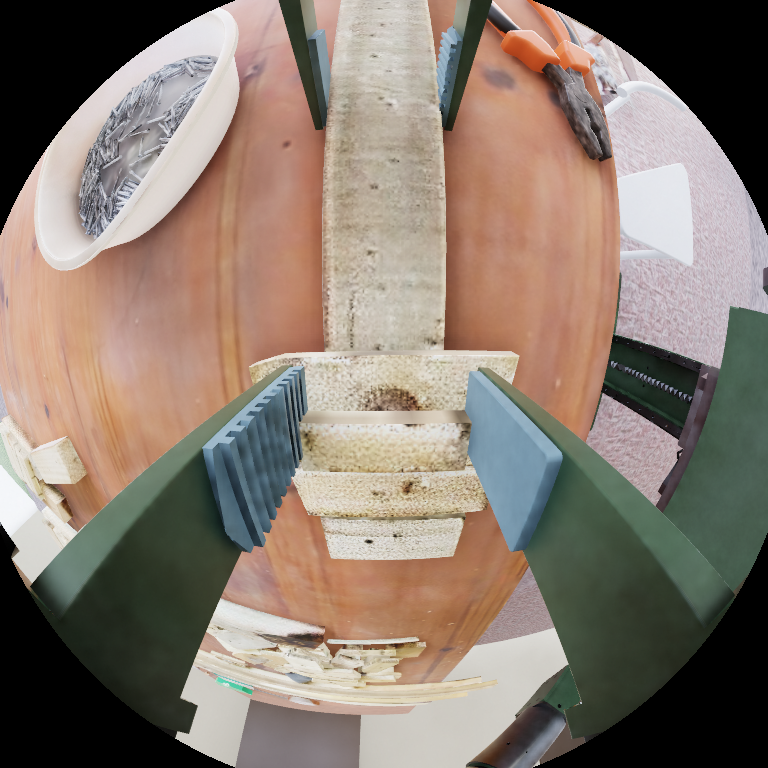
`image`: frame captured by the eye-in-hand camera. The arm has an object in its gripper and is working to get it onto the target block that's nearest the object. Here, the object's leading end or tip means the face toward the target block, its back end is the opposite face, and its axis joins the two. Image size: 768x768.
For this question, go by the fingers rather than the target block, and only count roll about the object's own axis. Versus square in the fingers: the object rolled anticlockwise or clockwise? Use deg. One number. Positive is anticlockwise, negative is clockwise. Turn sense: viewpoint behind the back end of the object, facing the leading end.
1
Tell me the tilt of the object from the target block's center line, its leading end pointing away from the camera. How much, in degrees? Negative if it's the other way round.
-1
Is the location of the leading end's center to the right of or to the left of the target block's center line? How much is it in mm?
0.0 mm
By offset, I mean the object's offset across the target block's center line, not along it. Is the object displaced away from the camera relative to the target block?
No
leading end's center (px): [384, 434]
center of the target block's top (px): [384, 417]
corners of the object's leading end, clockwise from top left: [302, 409], [465, 409], [459, 454], [308, 455]
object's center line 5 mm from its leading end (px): [384, 443]
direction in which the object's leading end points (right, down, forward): [0.00, -0.33, 0.94]
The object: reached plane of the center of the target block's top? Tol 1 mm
no
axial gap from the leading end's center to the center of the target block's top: 23.0 mm
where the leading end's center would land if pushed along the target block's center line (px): [384, 405]
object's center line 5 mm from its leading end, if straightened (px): [384, 442]
